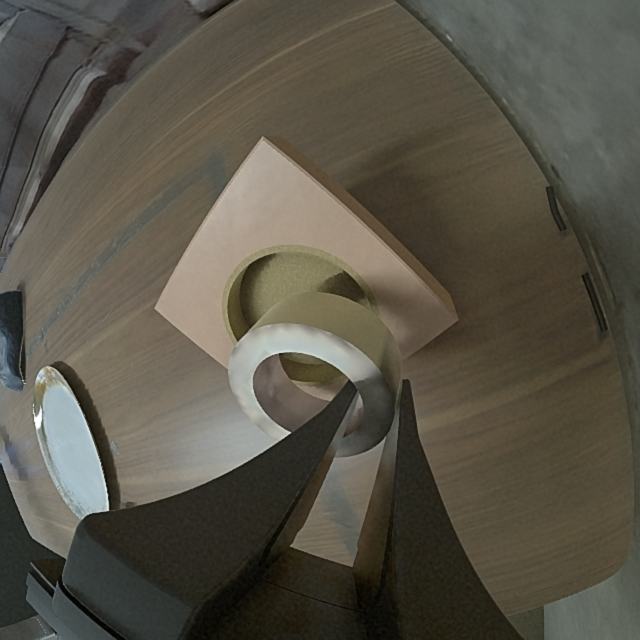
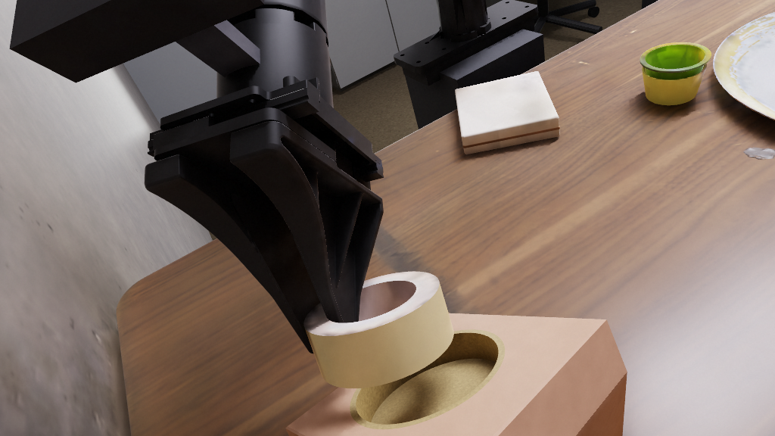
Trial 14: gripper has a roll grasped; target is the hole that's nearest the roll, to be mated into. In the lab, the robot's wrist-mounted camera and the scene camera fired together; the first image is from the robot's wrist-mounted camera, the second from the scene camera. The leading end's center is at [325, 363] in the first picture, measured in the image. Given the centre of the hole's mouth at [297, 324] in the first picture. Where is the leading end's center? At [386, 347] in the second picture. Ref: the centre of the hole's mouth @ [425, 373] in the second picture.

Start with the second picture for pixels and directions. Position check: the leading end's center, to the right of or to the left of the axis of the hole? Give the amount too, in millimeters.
12.0 mm left
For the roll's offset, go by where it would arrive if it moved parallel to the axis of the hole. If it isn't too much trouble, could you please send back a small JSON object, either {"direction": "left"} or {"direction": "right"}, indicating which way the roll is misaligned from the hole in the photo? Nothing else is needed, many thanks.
{"direction": "left"}
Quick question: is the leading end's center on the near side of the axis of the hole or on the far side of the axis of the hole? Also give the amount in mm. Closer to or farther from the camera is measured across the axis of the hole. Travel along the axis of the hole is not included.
14.8 mm to the far side
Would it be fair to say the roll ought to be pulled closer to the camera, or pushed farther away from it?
pulled
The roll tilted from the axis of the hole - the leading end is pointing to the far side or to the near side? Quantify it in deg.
4° to the far side
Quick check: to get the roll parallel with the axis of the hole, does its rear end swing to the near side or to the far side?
far side
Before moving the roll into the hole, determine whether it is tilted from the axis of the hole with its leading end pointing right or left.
left
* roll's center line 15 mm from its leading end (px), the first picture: [314, 383]
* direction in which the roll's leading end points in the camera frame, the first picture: [0.31, -0.47, 0.83]
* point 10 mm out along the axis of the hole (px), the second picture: [417, 355]
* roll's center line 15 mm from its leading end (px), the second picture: [378, 320]
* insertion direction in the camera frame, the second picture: [0.40, 0.91, 0.13]
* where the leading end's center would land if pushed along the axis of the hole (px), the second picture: [398, 372]
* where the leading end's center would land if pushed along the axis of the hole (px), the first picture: [330, 344]
